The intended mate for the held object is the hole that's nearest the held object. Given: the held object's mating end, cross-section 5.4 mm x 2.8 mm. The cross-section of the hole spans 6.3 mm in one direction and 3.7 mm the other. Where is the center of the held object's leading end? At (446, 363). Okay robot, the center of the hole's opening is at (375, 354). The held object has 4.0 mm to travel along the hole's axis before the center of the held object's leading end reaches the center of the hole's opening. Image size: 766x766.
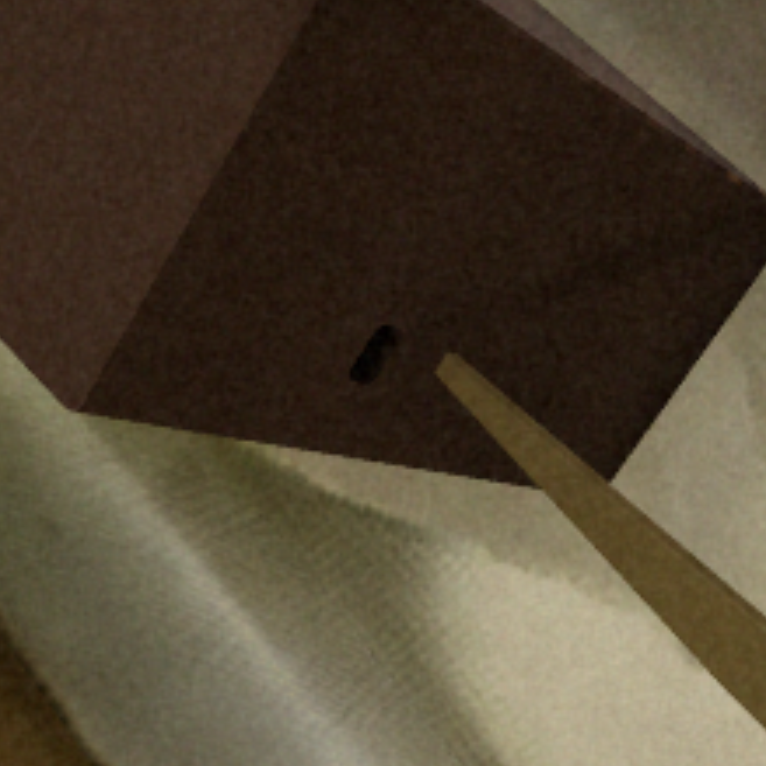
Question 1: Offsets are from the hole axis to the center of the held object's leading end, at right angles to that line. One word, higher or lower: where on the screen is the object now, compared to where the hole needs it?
higher
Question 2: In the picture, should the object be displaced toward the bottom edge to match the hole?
Yes
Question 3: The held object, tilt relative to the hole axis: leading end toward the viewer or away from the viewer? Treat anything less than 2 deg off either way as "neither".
neither
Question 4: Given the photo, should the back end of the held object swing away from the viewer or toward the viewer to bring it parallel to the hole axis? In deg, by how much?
1 deg toward
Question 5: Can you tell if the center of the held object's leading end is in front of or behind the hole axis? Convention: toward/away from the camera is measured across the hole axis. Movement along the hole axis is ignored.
behind
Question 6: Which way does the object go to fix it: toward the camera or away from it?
Toward the camera, 3.0 mm.
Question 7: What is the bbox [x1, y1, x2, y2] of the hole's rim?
[348, 325, 402, 383]
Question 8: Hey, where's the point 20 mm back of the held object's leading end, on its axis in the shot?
(586, 499)
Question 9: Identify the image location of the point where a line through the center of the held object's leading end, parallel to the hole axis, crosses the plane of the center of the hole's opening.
(419, 338)
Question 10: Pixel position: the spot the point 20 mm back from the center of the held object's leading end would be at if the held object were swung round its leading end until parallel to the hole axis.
(587, 496)
